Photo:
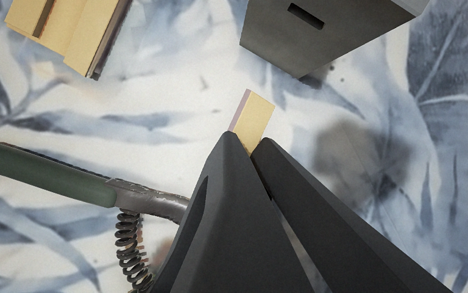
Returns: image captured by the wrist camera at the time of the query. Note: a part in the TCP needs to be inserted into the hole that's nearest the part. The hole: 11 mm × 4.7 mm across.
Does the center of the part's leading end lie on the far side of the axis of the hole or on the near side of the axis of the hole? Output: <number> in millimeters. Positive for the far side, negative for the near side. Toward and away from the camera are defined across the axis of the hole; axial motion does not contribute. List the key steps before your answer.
Leading end at (262, 95), hole at (306, 17)
Gap along the axis ≈ 22.9 mm
Pushed straight in, it lands at (300, 27)
Its miss has a component of 11.7 px to the far side
Scale that way ≈ 1.81 px/mm
Offset = 11.7 / 1.81 = 6.5 mm
So: 6.5
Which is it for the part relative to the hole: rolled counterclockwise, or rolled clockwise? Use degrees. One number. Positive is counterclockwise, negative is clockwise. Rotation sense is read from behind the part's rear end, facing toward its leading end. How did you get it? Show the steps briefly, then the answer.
Across its leading end, its midline runs from (249, 89) to (275, 102)
Matched to the hole, that would run from (247, 88) to (277, 102)
So it's rolled about 24° clockwise
So: -24
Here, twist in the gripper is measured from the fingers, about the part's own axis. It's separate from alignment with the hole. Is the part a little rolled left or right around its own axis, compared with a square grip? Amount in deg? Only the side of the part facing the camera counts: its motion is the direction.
Right, 9°
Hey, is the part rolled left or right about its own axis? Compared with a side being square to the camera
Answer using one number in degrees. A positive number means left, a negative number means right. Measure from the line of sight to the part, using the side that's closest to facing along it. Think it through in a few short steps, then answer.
Across its leading end, its midline runs from (249, 89) to (275, 102)
Square to the camera, that would run from (247, 88) to (277, 102)
So it's rolled about 30° right
So: -30
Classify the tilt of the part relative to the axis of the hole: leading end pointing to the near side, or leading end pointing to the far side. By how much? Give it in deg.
Near side, 7°
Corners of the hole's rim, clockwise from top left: (291, 2), (327, 24), (320, 30), (286, 10)
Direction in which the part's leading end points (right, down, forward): [0.41, -0.89, -0.20]
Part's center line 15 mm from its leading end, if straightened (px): (238, 138)
